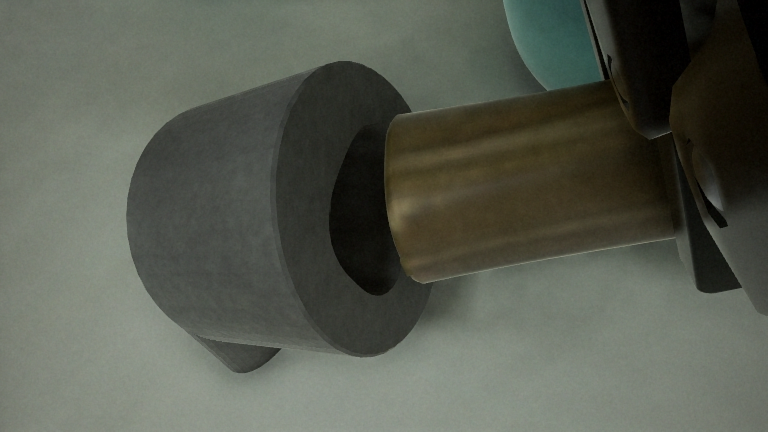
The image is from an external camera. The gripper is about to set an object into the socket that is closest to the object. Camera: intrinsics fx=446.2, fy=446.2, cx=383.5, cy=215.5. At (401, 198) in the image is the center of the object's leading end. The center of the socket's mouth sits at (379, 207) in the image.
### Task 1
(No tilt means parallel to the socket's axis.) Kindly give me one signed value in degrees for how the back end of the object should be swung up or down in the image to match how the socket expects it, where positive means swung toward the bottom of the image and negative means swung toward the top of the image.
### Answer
+4.3°
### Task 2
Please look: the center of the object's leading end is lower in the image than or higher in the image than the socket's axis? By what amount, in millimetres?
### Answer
Higher, 1.4 mm
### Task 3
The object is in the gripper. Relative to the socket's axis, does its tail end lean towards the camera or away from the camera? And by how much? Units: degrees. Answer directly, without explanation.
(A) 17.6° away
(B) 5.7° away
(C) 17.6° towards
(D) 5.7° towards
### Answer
A
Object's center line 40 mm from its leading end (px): (617, 158)
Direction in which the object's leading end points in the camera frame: [-0.95, 0.17, 0.25]
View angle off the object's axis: 78.2°
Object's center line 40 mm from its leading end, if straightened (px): (627, 174)
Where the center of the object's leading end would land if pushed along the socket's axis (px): (376, 201)
